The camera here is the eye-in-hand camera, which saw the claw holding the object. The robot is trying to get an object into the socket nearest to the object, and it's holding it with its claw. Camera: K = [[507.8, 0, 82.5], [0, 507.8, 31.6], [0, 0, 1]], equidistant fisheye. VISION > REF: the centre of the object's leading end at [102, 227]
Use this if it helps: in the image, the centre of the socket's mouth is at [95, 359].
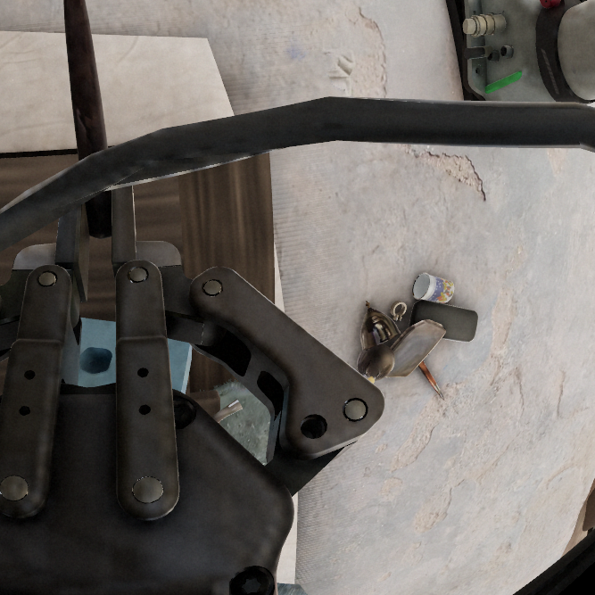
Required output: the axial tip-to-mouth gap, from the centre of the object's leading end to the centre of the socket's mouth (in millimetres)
78 mm
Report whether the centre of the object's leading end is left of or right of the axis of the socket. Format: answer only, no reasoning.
Right
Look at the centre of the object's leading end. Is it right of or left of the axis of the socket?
Right
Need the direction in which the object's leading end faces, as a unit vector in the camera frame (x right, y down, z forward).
[0.11, 0.89, 0.44]
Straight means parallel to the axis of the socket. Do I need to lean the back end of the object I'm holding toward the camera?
No.
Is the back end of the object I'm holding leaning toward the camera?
Yes.
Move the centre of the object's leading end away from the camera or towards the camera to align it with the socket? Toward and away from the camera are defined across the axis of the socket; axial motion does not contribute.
Away
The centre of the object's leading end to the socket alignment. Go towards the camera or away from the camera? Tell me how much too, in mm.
Away, 2 mm
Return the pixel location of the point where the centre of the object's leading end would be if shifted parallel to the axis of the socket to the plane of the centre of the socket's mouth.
[119, 359]
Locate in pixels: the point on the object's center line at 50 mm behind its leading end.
[88, 110]
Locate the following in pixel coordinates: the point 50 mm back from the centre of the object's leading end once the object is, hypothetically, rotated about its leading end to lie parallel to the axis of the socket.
[87, 95]
